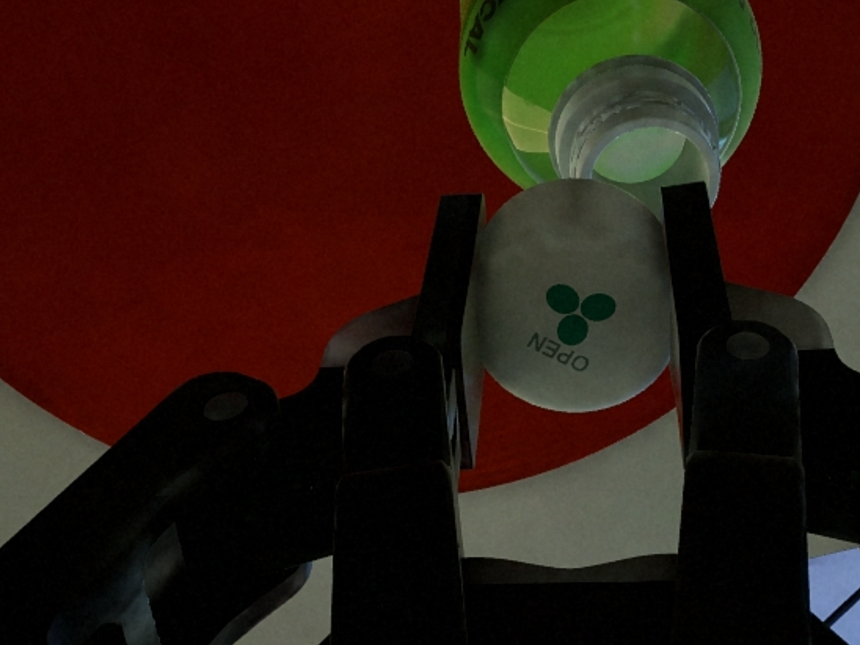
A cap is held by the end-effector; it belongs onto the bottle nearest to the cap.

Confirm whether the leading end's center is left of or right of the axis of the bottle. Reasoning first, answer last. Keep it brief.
Leading end at (574, 264), bottle at (649, 182)
Gap along the axis ≈ 27.8 mm
Pushed straight on, it lands at (559, 186)
Its miss has a component of 87.6 px left
Scale that way ≈ 5.76 px/mm
Offset = 87.6 / 5.76 = 15.2 mm
Answer: Left
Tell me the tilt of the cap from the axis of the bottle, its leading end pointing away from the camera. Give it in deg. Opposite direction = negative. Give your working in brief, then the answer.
If it were straight, the cap would be seen about 30° from end-on
It's seen about 28° from end-on
Its back end leans 30 - 28 = 2° towards the camera, so its leading end points away from the camera
Answer: 2
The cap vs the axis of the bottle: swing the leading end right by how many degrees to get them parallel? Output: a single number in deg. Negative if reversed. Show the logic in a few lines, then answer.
Leading end at (574, 264)
10 mm back along its center line: (574, 298)
If it were straight, that would be at (580, 299)
The difference has a component of 5.5 px left
At about 6.92 px/mm, that's 5.5 / 6.92 = 0.8 mm
Its back end leans asin(0.8 / 10) = 5° that way, so its leading end points right
Answer: -5
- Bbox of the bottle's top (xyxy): [579, 117, 719, 245]
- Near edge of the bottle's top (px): (633, 118)
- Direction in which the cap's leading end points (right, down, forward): [0.02, -0.31, 0.95]
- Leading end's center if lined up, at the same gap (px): (676, 261)
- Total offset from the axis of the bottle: 15.7 mm
